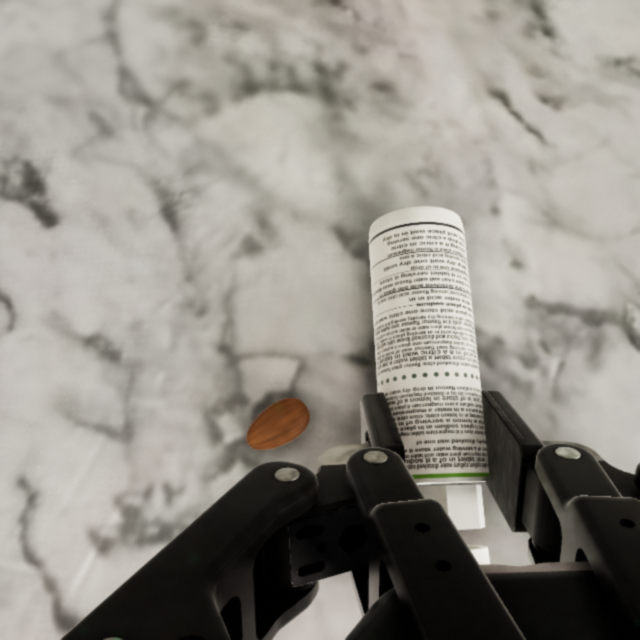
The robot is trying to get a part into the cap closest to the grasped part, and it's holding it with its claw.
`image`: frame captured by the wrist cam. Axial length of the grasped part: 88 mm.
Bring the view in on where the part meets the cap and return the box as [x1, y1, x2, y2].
[280, 230, 630, 580]
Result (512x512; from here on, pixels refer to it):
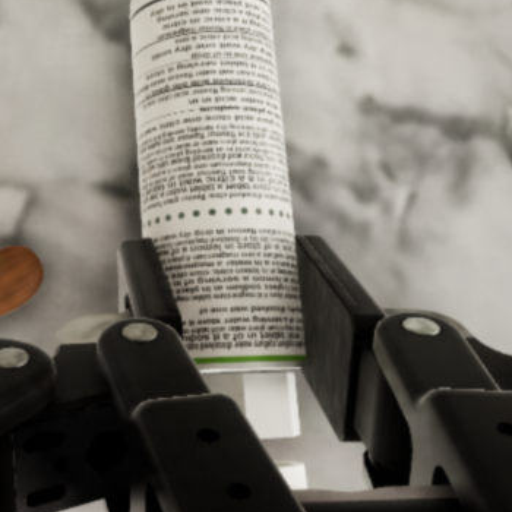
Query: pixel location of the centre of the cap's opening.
[222, 465]
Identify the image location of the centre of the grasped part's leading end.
[234, 436]
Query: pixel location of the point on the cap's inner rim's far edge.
[222, 461]
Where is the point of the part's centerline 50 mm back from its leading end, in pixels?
[212, 169]
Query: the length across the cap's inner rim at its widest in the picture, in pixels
140 px
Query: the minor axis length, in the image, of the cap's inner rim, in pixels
9 px
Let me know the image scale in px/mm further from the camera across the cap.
0.4
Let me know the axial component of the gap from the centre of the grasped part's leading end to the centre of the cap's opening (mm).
4.9 mm
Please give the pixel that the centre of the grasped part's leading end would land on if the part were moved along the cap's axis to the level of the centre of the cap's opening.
[237, 465]
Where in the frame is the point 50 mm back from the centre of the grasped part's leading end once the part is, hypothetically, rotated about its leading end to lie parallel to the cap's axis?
[209, 170]
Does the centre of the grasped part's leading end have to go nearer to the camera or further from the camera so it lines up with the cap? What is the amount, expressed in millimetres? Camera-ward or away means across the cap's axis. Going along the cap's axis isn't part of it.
Can't tell exactly from this view: probably between 8.0 mm nearer and 9.0 mm further. I'd look again from closer, or from another side.
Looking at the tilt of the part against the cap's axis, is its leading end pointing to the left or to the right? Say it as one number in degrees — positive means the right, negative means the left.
-1
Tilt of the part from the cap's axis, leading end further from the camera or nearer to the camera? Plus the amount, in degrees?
Further, 1 degree
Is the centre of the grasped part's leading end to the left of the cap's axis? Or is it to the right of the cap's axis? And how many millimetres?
Right, 2.7 mm
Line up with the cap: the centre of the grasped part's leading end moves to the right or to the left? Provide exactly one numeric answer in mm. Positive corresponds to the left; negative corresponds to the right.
2.7
